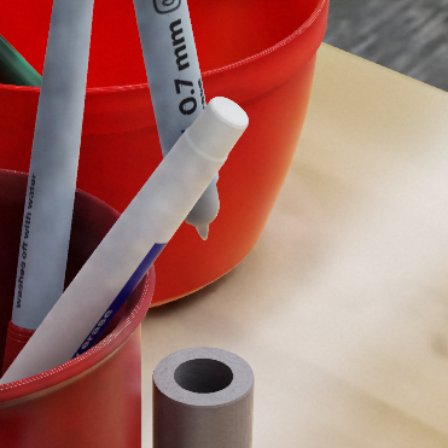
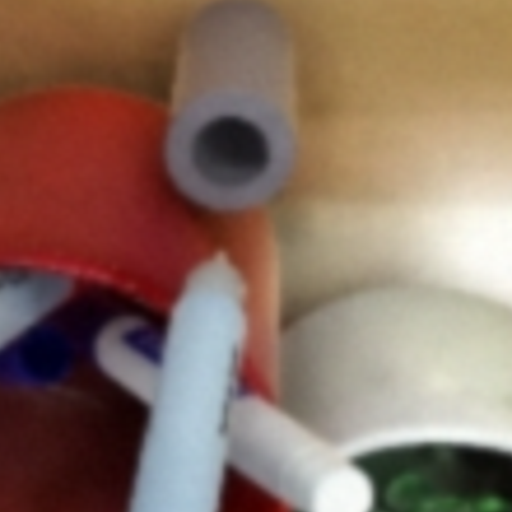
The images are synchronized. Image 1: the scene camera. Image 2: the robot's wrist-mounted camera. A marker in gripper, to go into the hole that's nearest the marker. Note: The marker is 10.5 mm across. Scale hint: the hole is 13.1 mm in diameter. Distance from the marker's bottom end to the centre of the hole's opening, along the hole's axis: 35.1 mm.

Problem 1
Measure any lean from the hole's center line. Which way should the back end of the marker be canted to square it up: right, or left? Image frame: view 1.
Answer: It should be canted right.
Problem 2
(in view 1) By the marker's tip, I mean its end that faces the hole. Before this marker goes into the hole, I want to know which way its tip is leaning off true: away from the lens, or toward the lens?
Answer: Away from the lens
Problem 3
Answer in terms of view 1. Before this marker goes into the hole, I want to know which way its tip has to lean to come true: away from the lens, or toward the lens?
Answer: Toward the lens
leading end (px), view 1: (204, 239)
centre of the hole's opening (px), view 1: (203, 375)
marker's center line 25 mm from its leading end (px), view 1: (185, 139)
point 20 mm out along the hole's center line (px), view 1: (204, 299)
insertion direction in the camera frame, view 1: [-0.02, 0.85, 0.52]
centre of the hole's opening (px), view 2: (230, 152)
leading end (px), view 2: (221, 254)
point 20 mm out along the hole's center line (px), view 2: (226, 206)
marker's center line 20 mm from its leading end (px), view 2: (204, 344)
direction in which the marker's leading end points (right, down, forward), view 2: [0.16, -0.69, 0.71]
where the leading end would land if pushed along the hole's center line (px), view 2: (228, 153)
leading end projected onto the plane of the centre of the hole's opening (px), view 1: (202, 375)
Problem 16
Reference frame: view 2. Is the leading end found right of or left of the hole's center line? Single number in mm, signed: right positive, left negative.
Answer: -0.3
